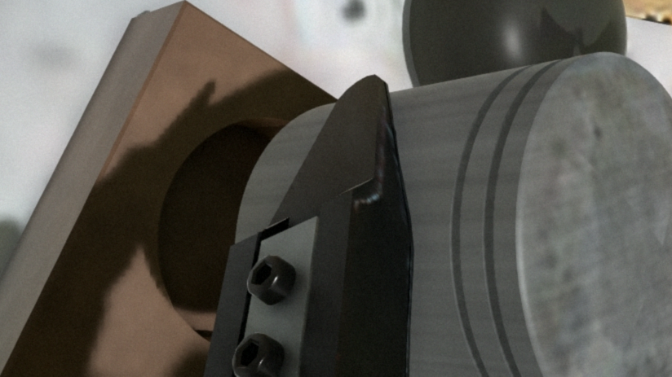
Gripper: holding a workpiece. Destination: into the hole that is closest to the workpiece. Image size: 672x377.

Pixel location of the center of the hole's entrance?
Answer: (268, 235)
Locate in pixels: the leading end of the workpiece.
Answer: (356, 251)
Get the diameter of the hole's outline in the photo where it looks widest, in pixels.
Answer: 238 px
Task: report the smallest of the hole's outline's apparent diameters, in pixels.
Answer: 204 px
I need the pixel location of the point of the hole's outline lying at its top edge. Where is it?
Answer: (285, 118)
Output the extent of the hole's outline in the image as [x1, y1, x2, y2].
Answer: [157, 117, 363, 354]
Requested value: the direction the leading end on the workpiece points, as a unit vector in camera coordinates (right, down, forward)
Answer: [-0.72, 0.10, 0.69]
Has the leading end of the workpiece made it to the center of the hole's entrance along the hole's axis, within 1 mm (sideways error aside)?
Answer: No
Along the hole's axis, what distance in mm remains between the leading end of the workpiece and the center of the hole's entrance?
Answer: 51.9 mm
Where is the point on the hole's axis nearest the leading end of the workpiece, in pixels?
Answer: (409, 252)
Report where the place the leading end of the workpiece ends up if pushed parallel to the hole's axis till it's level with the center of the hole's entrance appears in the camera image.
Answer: (221, 234)
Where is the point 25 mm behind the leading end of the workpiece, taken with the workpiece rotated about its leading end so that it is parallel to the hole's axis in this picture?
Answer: (450, 264)
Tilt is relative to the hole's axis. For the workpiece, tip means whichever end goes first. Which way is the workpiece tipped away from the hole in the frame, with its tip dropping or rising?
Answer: dropping
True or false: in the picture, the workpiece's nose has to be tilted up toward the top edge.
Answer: True
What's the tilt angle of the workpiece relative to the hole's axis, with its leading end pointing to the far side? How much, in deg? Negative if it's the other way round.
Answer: -8
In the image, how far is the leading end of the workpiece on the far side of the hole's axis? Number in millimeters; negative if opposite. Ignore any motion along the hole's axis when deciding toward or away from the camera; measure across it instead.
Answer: -12.2
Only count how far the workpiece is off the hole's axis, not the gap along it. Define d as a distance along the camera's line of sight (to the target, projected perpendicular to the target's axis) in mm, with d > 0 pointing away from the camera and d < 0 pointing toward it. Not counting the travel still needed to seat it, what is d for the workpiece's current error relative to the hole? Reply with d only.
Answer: -12.2
